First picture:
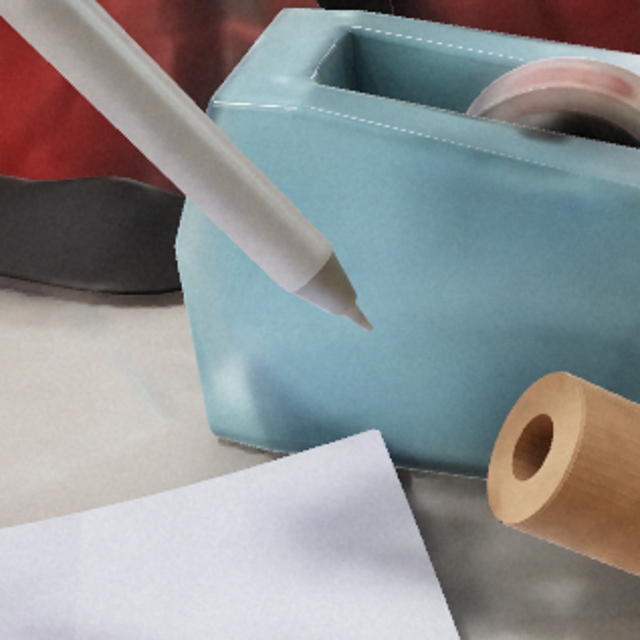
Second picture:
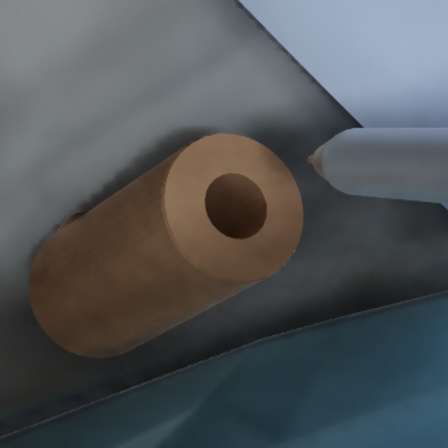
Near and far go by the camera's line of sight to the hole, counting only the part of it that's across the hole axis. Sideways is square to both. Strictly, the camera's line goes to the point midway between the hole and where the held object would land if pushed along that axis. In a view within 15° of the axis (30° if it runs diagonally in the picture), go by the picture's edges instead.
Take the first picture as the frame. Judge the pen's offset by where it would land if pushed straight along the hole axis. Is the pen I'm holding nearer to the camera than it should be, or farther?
It's nearer than it should be.
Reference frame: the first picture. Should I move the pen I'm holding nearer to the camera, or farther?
I should move it farther.
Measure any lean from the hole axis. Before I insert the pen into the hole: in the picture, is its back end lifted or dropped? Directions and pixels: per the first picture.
Lifted
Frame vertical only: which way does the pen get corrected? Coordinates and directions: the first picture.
Toward the bottom
